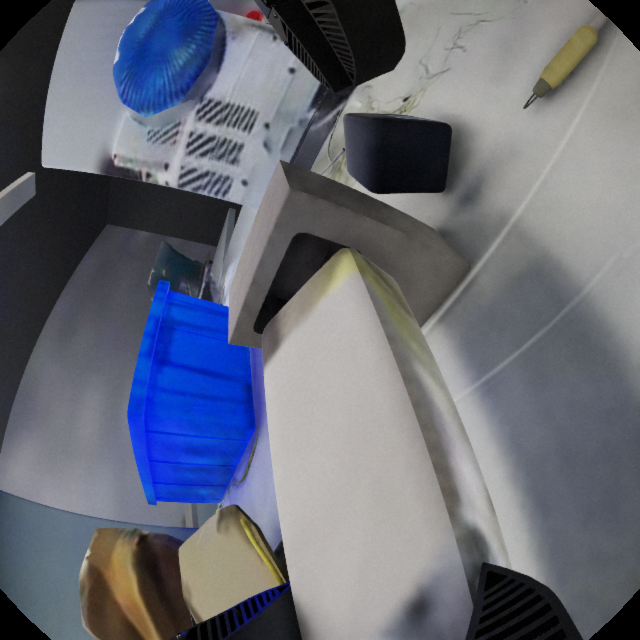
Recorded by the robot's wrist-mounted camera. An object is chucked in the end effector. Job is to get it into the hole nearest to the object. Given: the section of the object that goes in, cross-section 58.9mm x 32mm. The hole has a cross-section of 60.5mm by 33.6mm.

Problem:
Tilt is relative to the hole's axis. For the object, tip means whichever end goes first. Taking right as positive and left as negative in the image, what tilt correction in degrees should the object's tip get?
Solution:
-2°

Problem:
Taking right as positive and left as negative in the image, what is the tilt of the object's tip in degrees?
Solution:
2°

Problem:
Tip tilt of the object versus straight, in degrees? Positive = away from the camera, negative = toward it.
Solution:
-2°

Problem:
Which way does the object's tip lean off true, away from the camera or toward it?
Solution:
Toward

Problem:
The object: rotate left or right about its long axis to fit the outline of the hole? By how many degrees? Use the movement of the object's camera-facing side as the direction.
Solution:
Left, 15°

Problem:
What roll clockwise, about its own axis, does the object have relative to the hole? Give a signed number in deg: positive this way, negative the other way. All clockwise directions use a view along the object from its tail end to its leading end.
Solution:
15

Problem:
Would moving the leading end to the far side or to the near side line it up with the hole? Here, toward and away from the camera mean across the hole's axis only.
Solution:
Far side

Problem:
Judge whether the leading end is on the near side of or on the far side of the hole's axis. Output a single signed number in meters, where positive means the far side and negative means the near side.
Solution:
-0.0020

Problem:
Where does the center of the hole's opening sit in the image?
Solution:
[303, 295]

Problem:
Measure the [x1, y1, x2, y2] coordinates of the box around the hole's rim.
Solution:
[250, 229, 366, 341]

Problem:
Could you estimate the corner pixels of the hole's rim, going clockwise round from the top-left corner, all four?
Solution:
[296, 229], [366, 252], [309, 341], [250, 332]

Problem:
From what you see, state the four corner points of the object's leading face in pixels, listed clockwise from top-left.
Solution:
[341, 243], [390, 277], [312, 344], [262, 325]

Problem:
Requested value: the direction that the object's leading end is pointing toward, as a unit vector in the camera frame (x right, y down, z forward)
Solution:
[-0.17, -0.74, 0.65]

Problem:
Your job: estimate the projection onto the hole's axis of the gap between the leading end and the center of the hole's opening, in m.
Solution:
0.0102 m

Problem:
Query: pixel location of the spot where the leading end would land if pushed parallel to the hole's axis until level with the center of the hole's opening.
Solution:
[319, 287]
